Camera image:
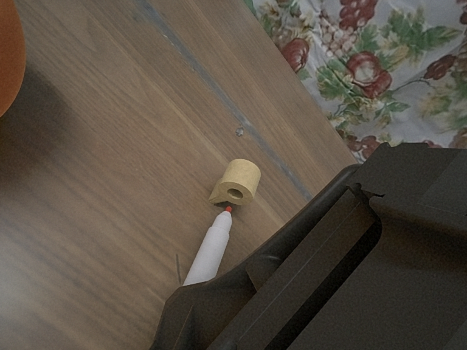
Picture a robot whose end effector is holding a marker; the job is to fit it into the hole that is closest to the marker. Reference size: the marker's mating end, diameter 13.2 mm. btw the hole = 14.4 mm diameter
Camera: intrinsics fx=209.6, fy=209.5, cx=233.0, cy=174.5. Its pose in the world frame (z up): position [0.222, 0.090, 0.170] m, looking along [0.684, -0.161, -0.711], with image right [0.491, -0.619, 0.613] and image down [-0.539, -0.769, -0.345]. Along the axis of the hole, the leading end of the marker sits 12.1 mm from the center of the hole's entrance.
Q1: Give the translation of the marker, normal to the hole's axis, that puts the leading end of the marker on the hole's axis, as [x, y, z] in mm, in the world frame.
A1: [-0.2, 0.8, 2.0]
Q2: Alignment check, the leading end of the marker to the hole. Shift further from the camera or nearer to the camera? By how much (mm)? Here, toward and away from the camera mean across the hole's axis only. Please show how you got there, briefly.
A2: Leading end at [229, 206], hole at [235, 194]
Gap along the axis ≈ 12.1 mm
Pushed straight in, it lands at [234, 195]
Its miss has a component of 1.4 px further from the camera
Scale that way ≈ 0.64 px/mm
Offset = 1.4 / 0.64 = 2.2 mm
Answer: Nearer, 2.2 mm
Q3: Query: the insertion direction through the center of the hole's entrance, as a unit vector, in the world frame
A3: [0.97, 0.26, 0.00]
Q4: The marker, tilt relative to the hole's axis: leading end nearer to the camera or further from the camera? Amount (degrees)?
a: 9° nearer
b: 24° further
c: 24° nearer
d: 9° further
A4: d
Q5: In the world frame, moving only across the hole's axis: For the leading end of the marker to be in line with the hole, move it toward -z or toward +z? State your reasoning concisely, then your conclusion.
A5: Move to the right ≈ 0.2 mm, along [0.23, -0.85, 0.47]
Move further from the camera ≈ -2.2 mm, along [0.12, -0.45, -0.88]
z: 0.2 × 0.47 + -2.2 × -0.88 = 2.0 mm
Answer: +z
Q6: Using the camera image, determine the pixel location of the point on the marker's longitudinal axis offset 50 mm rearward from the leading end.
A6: [207, 261]
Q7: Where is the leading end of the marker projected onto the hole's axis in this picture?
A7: [230, 205]
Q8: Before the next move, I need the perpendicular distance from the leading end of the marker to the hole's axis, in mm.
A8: 2.2 mm
